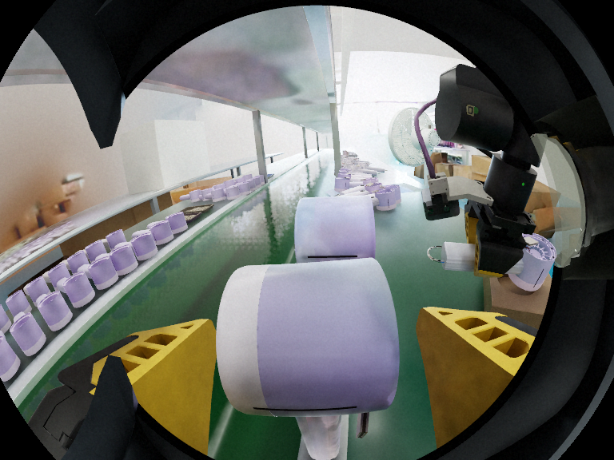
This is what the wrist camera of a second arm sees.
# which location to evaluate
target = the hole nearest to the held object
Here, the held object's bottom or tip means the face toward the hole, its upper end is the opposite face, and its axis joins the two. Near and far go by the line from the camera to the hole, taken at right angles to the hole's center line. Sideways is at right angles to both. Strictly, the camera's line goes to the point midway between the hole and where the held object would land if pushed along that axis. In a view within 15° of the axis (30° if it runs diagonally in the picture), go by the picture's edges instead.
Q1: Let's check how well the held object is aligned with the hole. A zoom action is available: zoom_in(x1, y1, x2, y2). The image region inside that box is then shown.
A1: zoom_in(460, 220, 570, 330)
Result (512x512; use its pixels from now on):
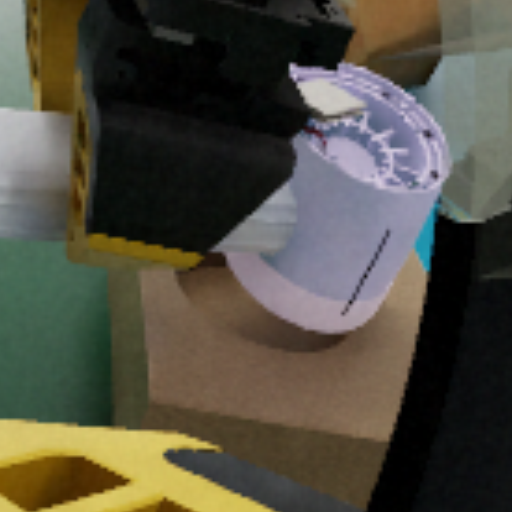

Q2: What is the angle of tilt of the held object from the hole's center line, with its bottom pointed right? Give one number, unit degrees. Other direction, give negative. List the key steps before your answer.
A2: Bottom at x=301, y=261
50 mm back along its center line: x=361, y=132
If it were straight, that would be at x=345, y=114
The difference has a component of 19.1 px right
At about 2.98 px/mm, that's 19.1 / 2.98 = 6.4 mm
Its upper end leans asin(6.4 / 50) = 7° that way, so its bottom points left
Answer: -7

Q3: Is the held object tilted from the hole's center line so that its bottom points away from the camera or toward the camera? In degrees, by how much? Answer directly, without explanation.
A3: 9 degrees away

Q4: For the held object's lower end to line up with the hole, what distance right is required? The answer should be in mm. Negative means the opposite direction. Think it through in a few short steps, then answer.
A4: Bottom at x=301, y=261, hole at x=266, y=288
Gap along the axis ≈ 11.2 mm
Pushed straight in, it lands at x=290, y=291
Its miss has a component of 23.9 px right
Scale that way ≈ 2.76 px/mm
Offset = 23.9 / 2.76 = 8.7 mm
Answer: -8.7
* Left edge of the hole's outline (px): x=177, y=252
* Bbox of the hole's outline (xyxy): [174, 232, 355, 352]
